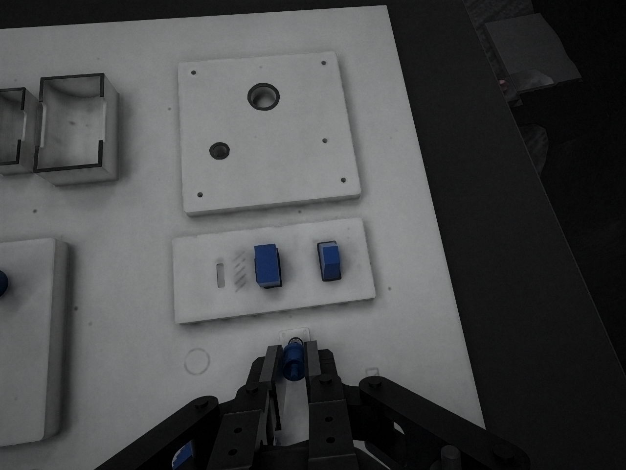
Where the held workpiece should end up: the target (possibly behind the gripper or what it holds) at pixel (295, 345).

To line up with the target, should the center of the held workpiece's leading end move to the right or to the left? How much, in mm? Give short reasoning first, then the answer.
Leading end at (294, 354), target at (295, 345)
Gap along the axis ≈ 4.2 mm
Pushed straight on, it lands at (294, 354)
Its miss has a component of 0.8 px to the left
Scale that way ≈ 1.87 px/mm
Offset = 0.8 / 1.87 = 0.4 mm
Answer: 0.4 mm right

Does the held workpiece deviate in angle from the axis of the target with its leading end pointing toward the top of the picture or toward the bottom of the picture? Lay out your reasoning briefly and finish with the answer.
Leading end at (294, 354)
20 mm back along its center line: (294, 376)
If it were straight, that would be at (294, 356)
The difference has a component of 20.0 px toward the bottom of the picture
At about 2.27 px/mm, that's 20.0 / 2.27 = 8.8 mm
Its rear end leans asin(8.8 / 20) = 26° that way, so its leading end points toward the top of the picture
Answer: Up

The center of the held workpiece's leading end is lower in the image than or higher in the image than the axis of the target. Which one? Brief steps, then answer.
Leading end at (294, 354), target at (295, 345)
Gap along the axis ≈ 4.2 mm
Pushed straight on, it lands at (294, 354)
Its miss has a component of 8.7 px toward the bottom of the picture
Scale that way ≈ 1.96 px/mm
Offset = 8.7 / 1.96 = 4.4 mm
Answer: Lower

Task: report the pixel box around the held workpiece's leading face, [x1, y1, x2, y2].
[281, 342, 307, 366]

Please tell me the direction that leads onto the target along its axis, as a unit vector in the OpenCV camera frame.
[-0.05, 0.27, 0.96]

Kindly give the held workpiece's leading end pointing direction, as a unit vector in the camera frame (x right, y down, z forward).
[-0.04, -0.18, 0.98]
